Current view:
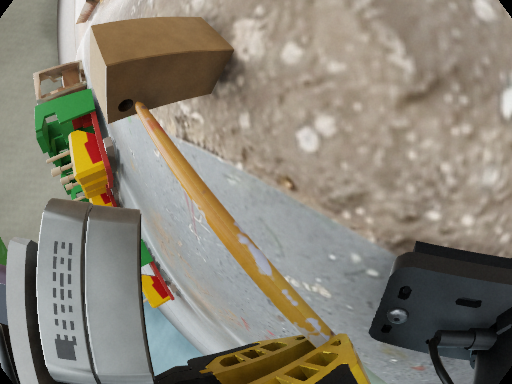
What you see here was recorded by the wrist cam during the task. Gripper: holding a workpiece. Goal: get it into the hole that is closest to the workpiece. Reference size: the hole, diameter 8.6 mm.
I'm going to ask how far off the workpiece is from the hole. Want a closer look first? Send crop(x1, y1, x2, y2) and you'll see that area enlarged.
crop(80, 40, 180, 140)
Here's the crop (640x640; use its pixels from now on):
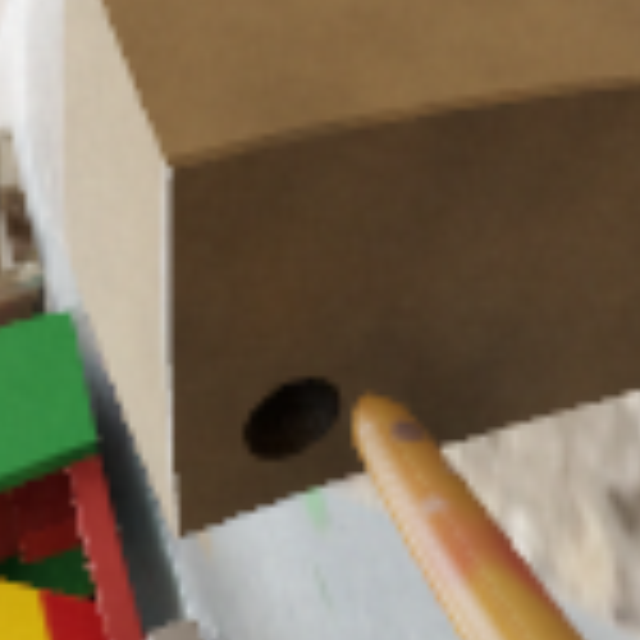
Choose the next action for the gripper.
Swing the workpiece's tail end 3° left, pivoting on its leading end. Shift the workpiece 5.6 mm left and 3.7 mm away from the camera. Then push it straight in.
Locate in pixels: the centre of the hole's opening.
(292, 419)
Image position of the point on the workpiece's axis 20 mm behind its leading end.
(485, 587)
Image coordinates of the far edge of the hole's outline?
(308, 447)
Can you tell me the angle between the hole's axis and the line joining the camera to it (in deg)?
50°
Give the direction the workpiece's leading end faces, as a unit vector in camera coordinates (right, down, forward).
[-0.62, -0.79, 0.01]
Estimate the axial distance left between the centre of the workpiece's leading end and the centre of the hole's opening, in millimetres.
5.7 mm
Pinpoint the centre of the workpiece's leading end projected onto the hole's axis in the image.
(316, 468)
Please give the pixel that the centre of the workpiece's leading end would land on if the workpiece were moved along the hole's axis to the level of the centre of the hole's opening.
(341, 356)
